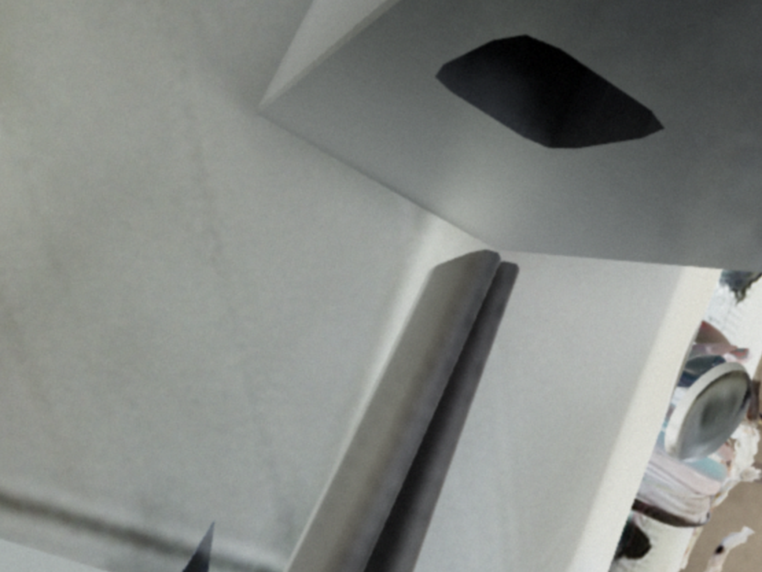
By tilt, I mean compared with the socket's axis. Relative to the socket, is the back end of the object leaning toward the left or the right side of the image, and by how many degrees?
Toward the right side, 4 degrees
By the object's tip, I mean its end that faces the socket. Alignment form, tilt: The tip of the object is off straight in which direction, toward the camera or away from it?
The tip is off straight by 13° away from the camera.
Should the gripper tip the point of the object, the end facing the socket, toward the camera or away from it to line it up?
Toward the camera
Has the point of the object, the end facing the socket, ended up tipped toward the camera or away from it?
Away from it
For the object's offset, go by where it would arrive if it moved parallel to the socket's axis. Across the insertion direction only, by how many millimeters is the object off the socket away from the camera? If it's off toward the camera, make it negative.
+8.2 mm
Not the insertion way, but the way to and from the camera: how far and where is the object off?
8.2 mm too far from the camera
